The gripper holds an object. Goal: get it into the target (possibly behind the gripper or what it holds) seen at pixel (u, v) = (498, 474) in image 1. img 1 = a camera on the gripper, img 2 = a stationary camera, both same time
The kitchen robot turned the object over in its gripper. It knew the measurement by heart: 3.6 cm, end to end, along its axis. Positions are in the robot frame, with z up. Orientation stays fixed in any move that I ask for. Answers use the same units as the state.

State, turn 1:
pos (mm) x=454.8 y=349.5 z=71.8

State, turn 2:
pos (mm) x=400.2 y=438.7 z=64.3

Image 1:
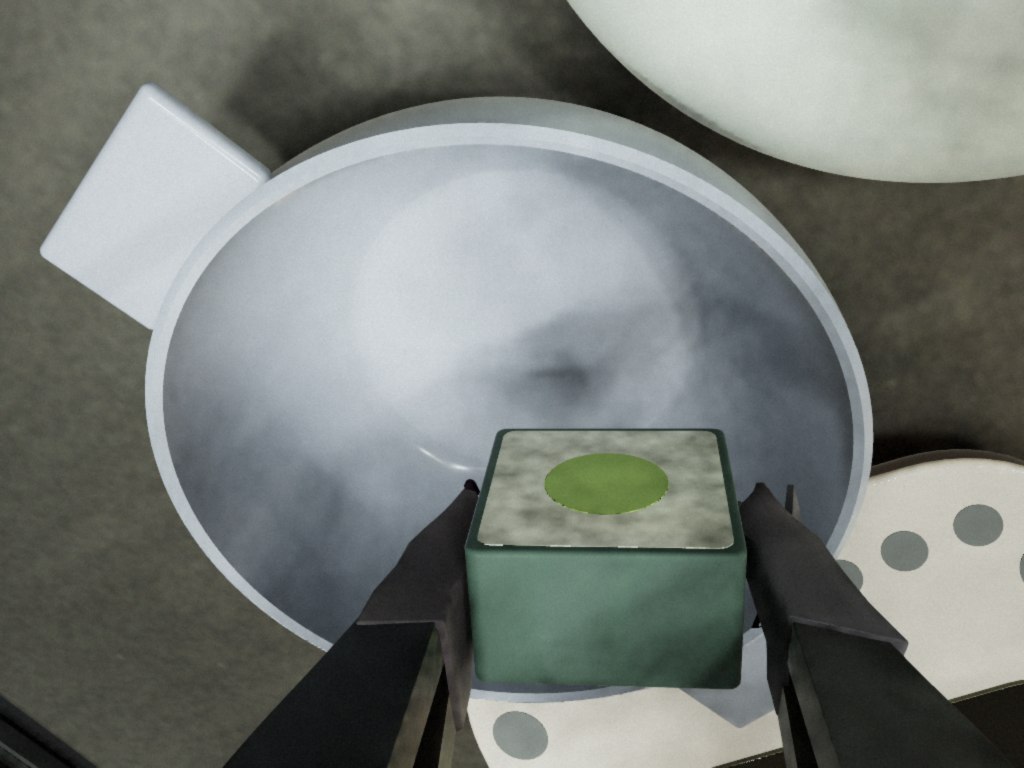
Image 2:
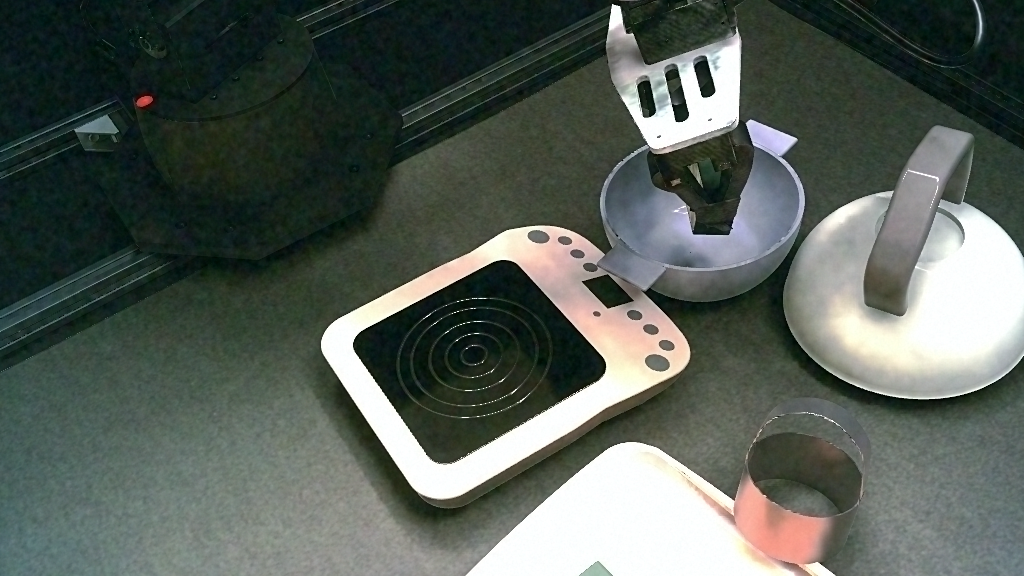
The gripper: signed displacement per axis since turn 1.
x=-54.6 y=89.2 z=-7.5
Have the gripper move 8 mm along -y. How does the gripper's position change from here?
x=0.0 y=-8.0 z=0.0
